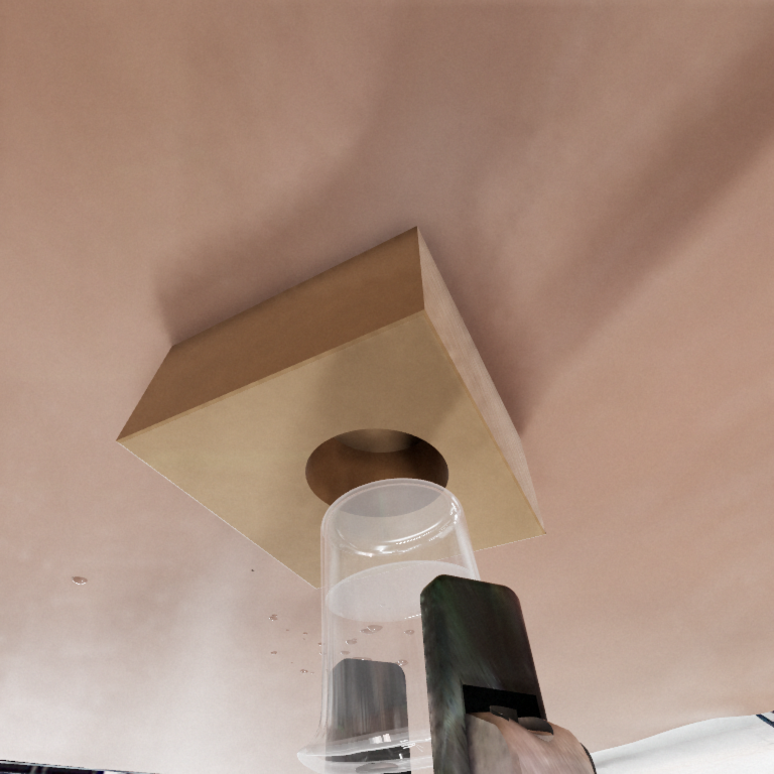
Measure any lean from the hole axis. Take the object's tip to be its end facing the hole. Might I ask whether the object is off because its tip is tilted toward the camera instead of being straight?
Yes
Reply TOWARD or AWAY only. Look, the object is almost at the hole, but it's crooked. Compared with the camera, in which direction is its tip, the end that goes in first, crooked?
TOWARD
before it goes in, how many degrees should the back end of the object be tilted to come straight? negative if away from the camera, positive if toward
+3°
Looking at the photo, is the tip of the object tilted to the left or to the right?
To the left.
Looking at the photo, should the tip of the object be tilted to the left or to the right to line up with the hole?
To the right.
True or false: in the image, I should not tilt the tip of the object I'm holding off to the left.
True
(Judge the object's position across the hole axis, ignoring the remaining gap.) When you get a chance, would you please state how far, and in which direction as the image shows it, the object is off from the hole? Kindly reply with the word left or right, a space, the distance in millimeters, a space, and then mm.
right 5 mm
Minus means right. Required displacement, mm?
5 mm
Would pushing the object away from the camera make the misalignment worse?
No
